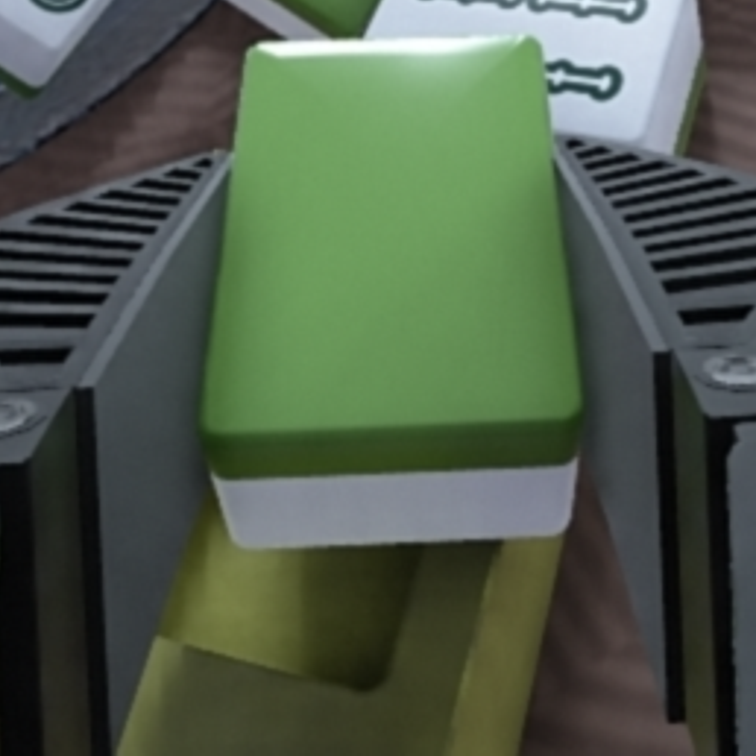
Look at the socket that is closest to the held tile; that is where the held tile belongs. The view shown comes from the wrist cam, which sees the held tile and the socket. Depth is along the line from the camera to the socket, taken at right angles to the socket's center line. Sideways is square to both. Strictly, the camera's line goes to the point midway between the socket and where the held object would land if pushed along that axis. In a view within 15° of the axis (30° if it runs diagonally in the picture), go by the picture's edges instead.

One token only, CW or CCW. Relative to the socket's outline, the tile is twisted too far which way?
CCW
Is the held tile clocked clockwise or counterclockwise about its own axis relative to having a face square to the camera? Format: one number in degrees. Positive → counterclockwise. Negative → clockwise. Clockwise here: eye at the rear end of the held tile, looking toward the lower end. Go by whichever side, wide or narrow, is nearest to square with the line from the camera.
-4
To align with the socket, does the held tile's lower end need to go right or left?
left
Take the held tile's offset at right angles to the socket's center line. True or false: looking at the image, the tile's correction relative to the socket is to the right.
False
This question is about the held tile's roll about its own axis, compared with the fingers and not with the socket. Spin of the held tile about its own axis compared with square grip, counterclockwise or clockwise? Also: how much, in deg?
clockwise, 1°
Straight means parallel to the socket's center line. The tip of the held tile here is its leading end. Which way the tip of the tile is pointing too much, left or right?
It points too much to the left.
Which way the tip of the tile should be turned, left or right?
It should be turned to the right.
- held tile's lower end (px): (401, 329)
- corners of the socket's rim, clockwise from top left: (257, 226), (506, 260), (380, 697), (78, 614)
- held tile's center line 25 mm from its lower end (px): (393, 204)
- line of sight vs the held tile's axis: 30°
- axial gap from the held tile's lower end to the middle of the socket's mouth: 0.0070 m
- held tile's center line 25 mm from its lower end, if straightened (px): (344, 208)
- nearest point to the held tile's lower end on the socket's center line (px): (291, 396)
